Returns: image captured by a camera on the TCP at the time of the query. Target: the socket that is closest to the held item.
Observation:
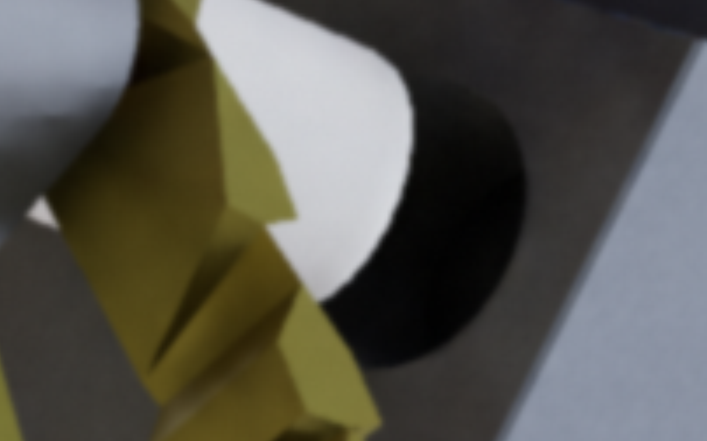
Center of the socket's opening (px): x=393, y=220
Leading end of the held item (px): x=322, y=182
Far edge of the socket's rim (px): x=295, y=170
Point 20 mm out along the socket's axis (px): x=230, y=137
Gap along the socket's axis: 8.5 mm
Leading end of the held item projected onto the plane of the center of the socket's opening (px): x=389, y=217
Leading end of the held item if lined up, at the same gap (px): x=326, y=186

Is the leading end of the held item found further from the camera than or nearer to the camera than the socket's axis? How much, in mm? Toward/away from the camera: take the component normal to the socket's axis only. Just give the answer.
Further, 0.6 mm

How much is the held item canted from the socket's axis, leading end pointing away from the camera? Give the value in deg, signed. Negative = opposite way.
-11

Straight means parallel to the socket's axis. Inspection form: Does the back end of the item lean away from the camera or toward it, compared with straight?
The back end leans 11° away from the camera.
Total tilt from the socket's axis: 11 deg
